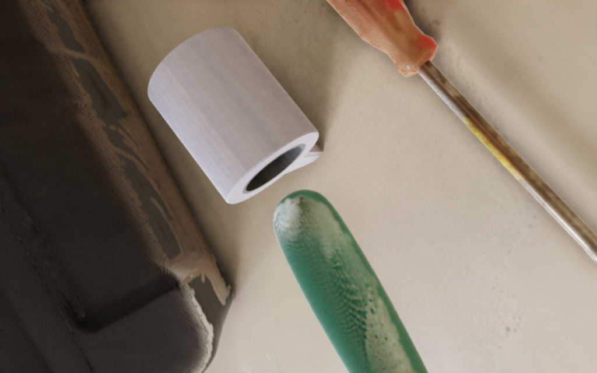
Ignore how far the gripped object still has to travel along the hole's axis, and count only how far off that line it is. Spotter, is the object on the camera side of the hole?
Yes
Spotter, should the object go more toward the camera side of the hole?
No
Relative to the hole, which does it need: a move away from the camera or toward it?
away
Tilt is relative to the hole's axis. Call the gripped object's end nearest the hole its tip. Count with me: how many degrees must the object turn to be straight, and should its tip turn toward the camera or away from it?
8 degrees, toward the camera.
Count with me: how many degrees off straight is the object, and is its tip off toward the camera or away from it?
8 degrees, away from the camera.
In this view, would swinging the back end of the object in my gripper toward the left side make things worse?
Yes
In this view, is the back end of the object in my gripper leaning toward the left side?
Yes
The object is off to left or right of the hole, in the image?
Left
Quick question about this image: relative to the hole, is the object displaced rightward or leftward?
It's displaced leftward.
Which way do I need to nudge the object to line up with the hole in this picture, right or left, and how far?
Right, 1.3 mm
